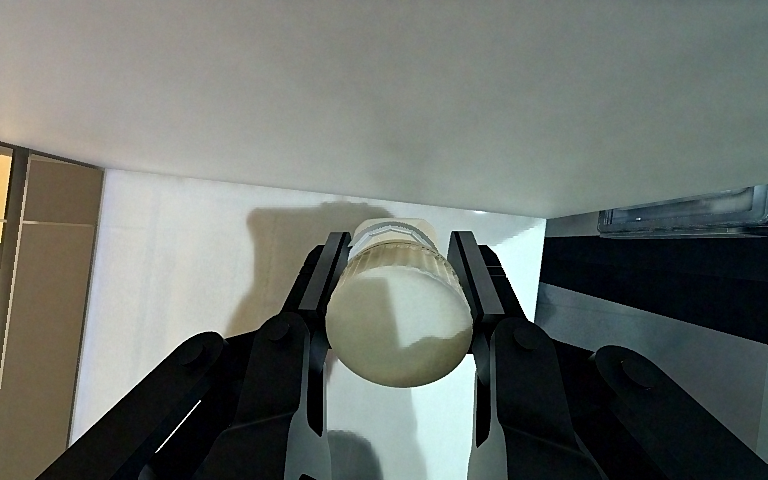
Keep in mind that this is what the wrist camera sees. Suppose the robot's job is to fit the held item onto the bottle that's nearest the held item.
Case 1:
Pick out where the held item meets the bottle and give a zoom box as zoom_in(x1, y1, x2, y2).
zoom_in(320, 160, 550, 390)
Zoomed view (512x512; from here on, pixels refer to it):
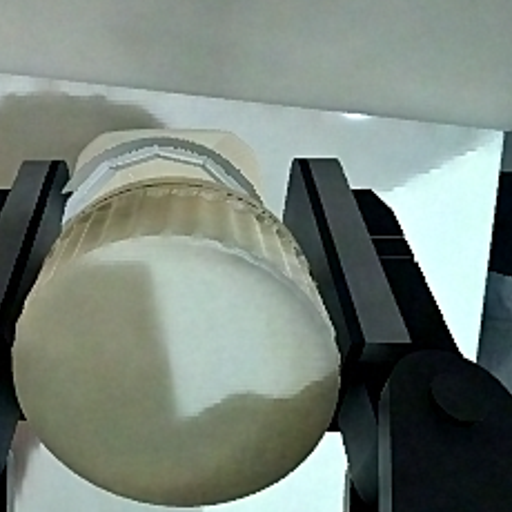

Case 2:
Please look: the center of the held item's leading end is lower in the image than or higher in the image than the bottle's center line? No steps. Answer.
Lower

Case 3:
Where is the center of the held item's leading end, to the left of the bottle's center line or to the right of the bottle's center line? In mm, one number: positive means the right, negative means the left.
2.9

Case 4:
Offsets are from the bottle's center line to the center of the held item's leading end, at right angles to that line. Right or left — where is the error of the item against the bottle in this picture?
Right

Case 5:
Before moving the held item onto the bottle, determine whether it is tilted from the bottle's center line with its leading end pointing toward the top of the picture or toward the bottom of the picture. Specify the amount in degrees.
Up, 18 degrees
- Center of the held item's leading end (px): (175, 302)
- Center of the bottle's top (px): (159, 250)
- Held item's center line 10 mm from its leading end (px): (174, 341)
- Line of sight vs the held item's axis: 31 degrees
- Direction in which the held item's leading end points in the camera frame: [0.09, -0.30, 0.95]
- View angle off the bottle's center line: 8 degrees

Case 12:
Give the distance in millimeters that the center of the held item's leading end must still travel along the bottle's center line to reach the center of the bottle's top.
Hard to tell from nearly end-on: roughly 0 to 9 mm. A side view would help.
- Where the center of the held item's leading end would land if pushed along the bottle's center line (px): (175, 292)
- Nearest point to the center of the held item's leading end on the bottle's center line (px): (157, 256)
